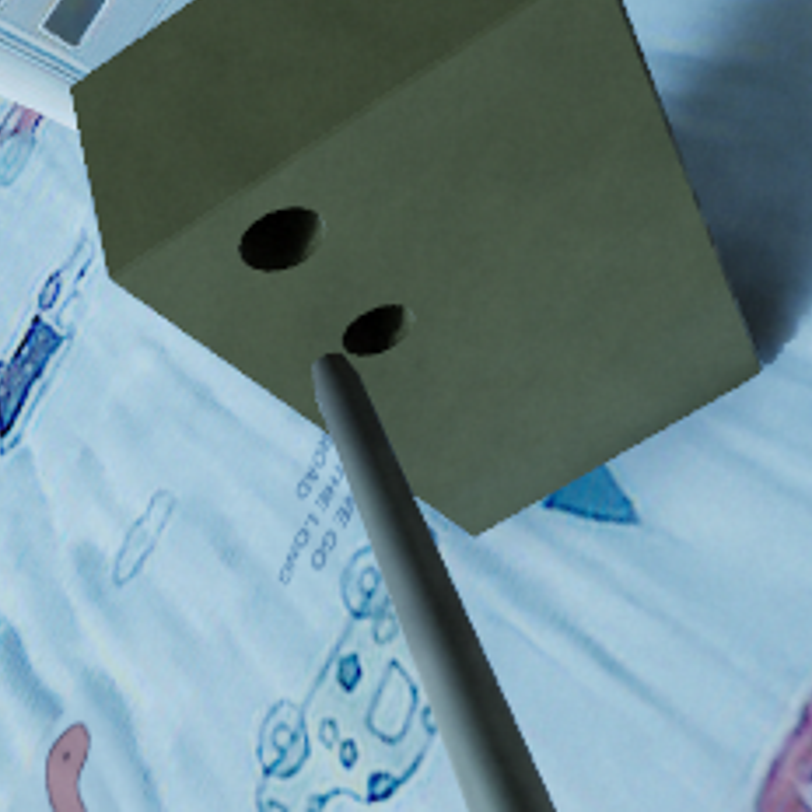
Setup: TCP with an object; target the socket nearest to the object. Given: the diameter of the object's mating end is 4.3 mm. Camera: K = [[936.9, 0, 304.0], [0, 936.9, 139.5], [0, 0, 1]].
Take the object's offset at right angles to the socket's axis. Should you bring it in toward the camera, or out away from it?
In toward the camera
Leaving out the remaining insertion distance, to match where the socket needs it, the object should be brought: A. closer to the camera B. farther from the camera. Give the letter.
A
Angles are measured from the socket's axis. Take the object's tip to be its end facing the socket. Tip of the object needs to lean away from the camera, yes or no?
Yes
